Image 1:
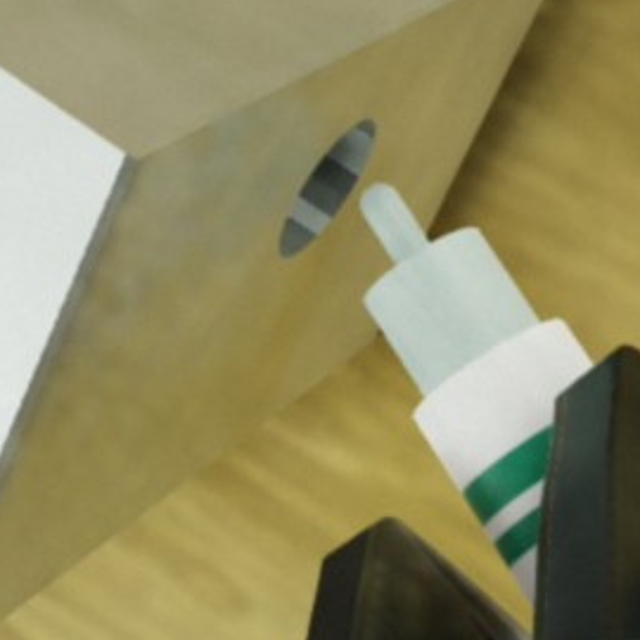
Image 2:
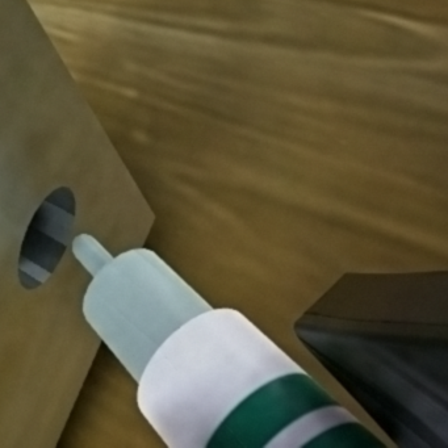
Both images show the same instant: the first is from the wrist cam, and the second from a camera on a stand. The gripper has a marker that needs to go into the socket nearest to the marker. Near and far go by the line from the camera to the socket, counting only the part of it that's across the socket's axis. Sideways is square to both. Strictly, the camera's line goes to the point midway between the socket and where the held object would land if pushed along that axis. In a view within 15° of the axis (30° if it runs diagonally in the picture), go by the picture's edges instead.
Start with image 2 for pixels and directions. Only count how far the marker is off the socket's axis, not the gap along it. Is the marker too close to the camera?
No.
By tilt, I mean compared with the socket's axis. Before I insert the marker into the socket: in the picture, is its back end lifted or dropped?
Dropped
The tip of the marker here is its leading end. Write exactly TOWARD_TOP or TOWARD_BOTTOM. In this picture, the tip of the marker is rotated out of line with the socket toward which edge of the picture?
TOWARD_TOP
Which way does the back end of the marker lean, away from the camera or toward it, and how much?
Toward the camera, 15 degrees.
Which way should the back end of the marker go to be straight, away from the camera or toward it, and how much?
Away from the camera, 15 degrees.
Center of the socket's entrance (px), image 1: (327, 188)
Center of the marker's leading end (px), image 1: (369, 186)
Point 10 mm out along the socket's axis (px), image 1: (427, 255)
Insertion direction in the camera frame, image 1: [-0.79, -0.51, 0.35]
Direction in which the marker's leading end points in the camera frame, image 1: [-0.50, -0.78, 0.36]
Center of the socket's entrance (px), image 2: (48, 237)
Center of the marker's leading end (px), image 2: (77, 239)
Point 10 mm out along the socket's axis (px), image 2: (126, 282)
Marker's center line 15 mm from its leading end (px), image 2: (172, 341)
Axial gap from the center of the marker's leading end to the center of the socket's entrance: 2.8 mm
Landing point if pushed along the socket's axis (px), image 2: (56, 227)
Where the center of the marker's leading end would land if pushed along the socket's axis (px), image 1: (341, 168)
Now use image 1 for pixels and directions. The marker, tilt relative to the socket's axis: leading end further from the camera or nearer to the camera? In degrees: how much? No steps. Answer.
1 deg further
